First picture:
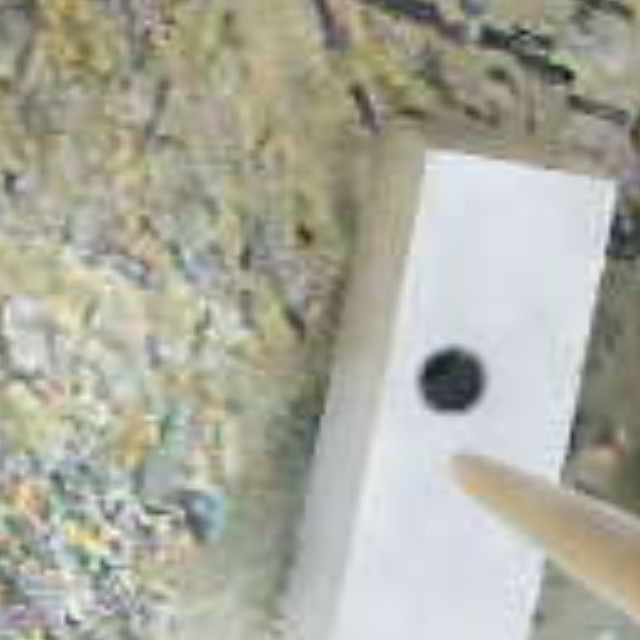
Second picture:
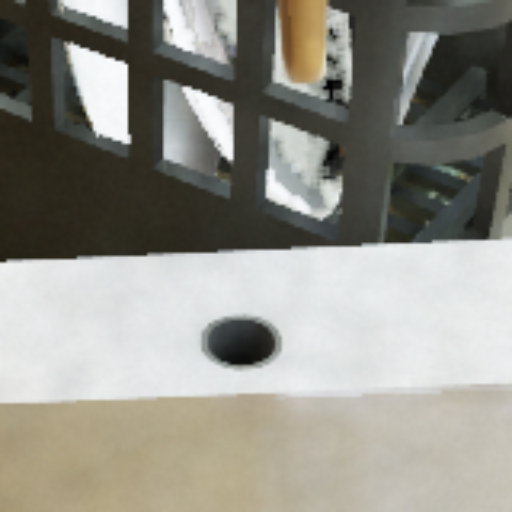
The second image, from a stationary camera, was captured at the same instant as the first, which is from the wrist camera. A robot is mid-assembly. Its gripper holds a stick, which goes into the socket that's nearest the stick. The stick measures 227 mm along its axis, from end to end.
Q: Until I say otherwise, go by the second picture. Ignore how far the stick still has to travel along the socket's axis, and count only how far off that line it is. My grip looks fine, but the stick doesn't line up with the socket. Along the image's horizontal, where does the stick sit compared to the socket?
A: To the right of it.

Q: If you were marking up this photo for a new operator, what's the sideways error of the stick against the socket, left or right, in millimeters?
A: Right, 4 mm

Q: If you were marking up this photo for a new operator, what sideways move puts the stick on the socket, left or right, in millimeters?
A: Left, 4 mm

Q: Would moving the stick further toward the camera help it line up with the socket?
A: No

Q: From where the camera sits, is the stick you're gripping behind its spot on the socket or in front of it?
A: In front

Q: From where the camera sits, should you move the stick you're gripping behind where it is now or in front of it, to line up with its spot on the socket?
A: Behind
